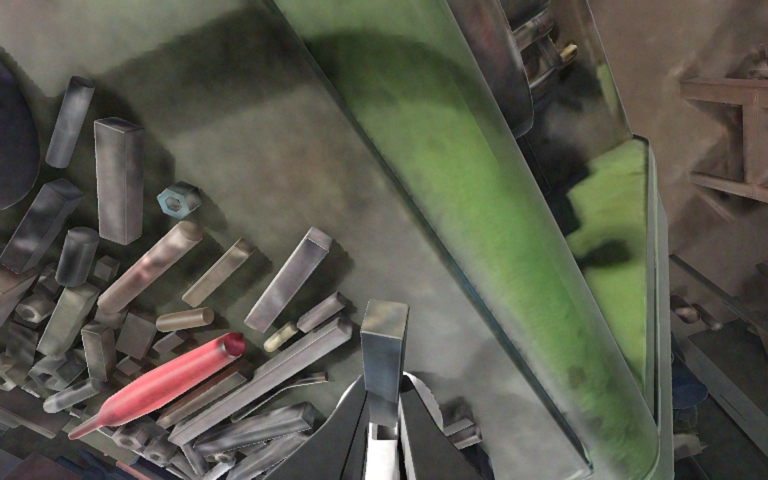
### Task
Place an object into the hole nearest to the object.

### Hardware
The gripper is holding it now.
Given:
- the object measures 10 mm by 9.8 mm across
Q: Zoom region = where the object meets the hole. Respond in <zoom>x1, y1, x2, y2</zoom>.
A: <zoom>340, 360, 450, 470</zoom>
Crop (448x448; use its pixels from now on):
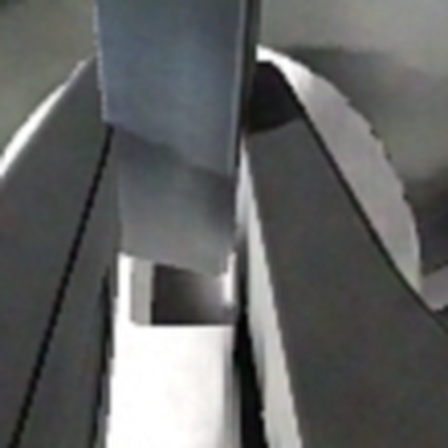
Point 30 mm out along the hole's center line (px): (152, 137)
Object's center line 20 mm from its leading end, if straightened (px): (154, 115)
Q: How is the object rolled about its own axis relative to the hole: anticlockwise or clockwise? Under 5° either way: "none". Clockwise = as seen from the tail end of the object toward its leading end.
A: Clockwise
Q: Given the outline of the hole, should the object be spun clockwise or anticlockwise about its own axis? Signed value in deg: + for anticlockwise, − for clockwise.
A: 9
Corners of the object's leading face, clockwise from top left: (139, 136), (247, 158), (227, 281), (113, 256)
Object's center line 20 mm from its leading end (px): (182, 112)
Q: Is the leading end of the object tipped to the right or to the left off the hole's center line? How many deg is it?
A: 6° left
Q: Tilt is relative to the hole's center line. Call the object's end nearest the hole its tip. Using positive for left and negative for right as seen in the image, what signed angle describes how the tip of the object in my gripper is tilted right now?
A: 6°
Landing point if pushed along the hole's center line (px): (198, 263)
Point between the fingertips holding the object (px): (181, 118)
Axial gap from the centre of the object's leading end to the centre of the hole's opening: 15 mm
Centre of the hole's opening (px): (189, 258)
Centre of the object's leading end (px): (181, 206)
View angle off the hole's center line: 17°
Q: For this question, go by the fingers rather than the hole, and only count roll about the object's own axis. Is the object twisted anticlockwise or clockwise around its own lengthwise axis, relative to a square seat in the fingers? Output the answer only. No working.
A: Clockwise
